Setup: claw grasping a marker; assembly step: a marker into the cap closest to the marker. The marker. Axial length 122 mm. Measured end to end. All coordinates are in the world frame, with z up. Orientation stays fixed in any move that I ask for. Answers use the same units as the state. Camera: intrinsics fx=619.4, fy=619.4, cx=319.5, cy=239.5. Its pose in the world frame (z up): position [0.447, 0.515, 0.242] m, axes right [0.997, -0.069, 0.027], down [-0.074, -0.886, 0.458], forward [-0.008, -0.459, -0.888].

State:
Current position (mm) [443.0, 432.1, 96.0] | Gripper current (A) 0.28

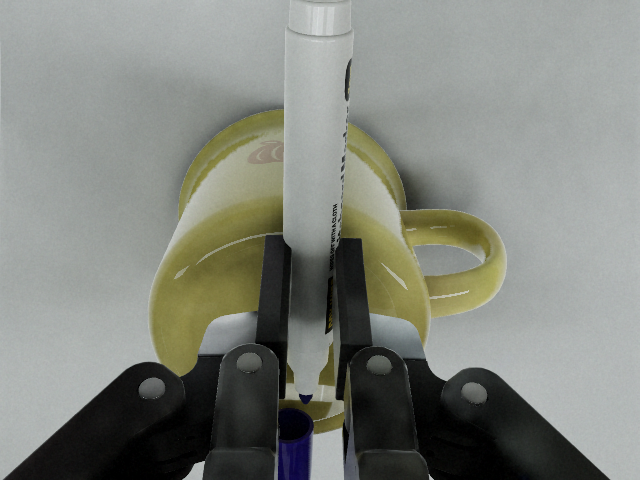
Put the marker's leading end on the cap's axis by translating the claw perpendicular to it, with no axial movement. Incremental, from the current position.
[-5.1, 0.5, 2.4]

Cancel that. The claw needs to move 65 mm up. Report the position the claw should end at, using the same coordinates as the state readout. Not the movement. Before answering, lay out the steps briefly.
Now at [443.0, 432.1, 96.0]
Move by [0.0, 0.0, 65.0]
x: 443.0 + 0.0 = 443.0
y: 432.1 + 0.0 = 432.1
z: 96.0 + 65.0 = 161.0
Final answer: [443.0, 432.1, 161.0]
